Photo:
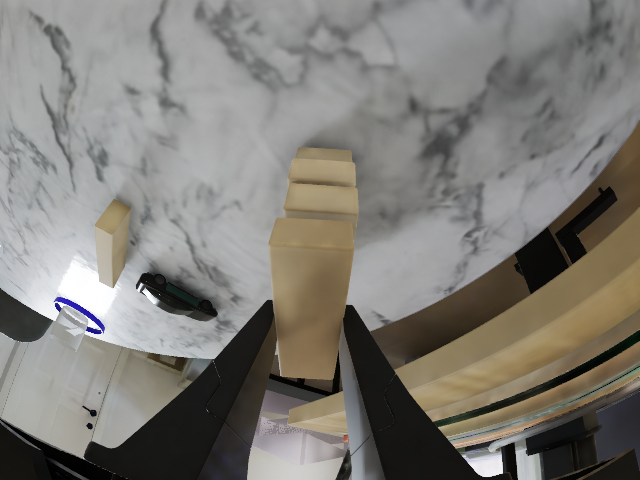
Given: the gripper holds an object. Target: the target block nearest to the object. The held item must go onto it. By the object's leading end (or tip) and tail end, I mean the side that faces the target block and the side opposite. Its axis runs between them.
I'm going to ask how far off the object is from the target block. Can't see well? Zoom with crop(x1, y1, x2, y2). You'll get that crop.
crop(220, 160, 480, 420)
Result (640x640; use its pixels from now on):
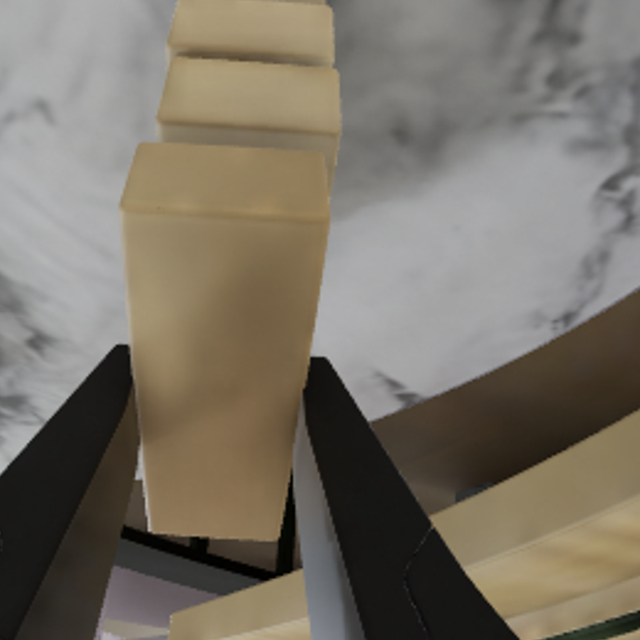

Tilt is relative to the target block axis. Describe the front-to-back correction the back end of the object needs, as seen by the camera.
Leaning away from the camera

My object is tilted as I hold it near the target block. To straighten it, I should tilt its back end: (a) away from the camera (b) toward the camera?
a

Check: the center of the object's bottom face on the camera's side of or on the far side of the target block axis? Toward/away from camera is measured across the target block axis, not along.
Camera's side

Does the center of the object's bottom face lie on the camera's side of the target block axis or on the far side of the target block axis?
Camera's side

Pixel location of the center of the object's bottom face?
(222, 346)

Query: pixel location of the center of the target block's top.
(239, 292)

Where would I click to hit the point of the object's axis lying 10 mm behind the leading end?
(218, 396)

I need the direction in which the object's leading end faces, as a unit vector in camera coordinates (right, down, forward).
[0.03, -0.58, 0.82]

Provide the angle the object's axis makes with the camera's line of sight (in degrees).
47°

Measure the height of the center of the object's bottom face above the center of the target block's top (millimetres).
12.9 mm

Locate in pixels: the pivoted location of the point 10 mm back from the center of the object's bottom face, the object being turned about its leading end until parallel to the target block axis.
(216, 403)

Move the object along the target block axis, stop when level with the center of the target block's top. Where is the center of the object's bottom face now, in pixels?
(229, 280)
